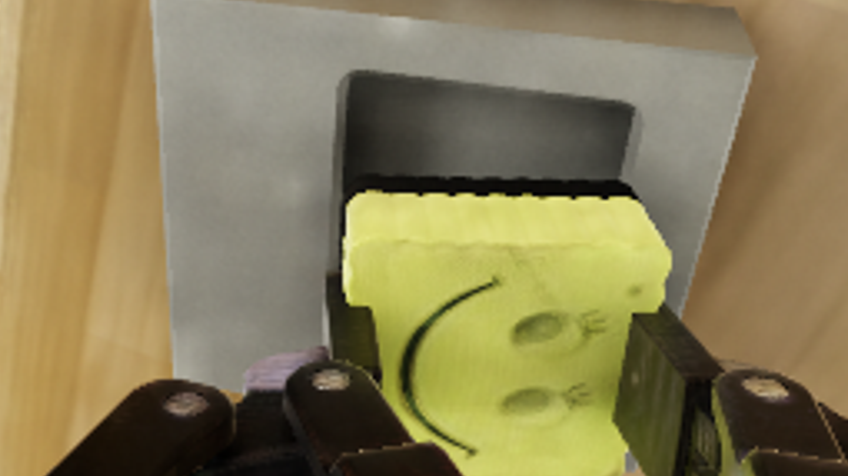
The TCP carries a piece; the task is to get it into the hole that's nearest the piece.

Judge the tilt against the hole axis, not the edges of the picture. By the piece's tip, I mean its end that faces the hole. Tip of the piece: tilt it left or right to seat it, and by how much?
Right by 13°

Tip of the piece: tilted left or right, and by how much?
Left by 13°

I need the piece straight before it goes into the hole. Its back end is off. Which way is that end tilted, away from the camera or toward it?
Toward the camera.

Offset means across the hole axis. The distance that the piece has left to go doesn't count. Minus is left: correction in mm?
-2.9 mm

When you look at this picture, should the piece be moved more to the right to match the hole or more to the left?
left

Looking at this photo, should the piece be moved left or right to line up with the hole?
It should be moved left.

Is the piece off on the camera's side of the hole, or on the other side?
the other side

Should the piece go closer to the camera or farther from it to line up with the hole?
Closer

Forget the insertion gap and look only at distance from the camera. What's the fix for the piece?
Move it toward the camera.
